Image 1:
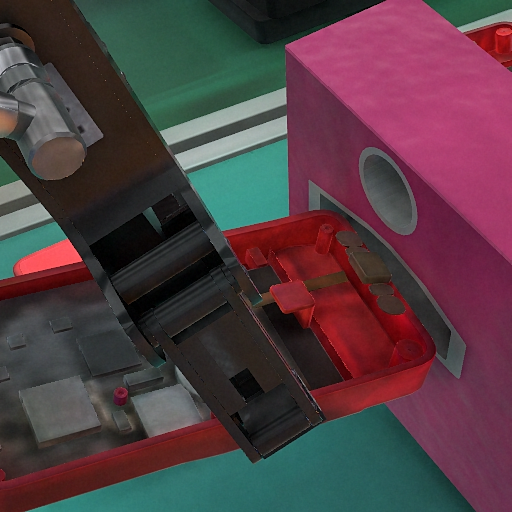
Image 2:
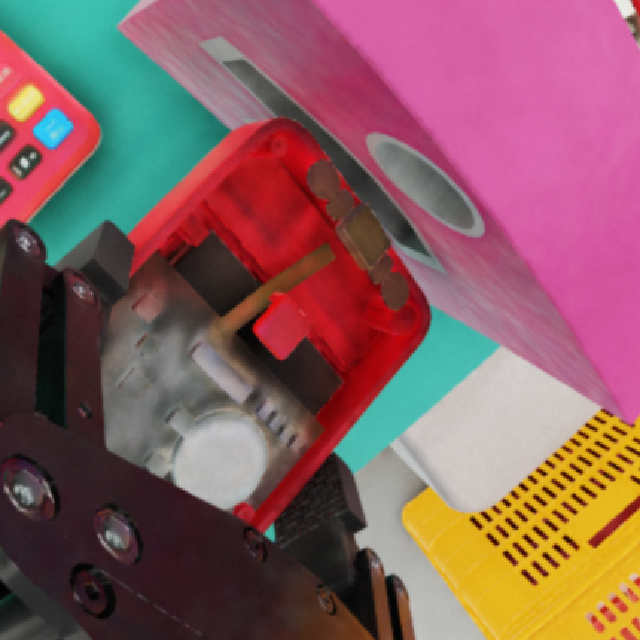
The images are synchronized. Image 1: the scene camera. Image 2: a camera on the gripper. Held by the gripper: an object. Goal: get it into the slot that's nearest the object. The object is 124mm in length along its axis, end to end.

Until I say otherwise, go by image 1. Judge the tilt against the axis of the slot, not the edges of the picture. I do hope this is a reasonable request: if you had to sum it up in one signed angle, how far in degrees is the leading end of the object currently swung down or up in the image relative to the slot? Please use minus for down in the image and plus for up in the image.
-13°
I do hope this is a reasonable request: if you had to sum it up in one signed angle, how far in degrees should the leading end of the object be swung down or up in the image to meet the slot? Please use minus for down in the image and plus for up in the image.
+13°
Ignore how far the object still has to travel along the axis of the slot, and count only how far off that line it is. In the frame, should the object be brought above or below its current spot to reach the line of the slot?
Above
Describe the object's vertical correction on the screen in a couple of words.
Move it up
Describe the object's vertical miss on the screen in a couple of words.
Too far down
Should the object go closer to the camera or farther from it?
Farther
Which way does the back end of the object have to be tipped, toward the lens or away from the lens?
Away from the lens
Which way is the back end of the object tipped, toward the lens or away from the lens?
Toward the lens
